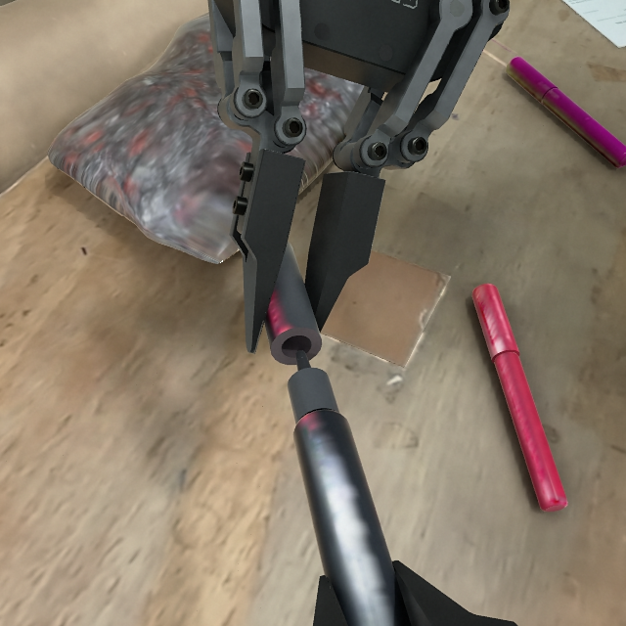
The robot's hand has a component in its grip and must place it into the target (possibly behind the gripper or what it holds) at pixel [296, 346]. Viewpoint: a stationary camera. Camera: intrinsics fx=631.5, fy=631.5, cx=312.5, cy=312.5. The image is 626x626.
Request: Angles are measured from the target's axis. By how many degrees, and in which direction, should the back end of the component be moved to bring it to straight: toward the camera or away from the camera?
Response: 3°, away from the camera
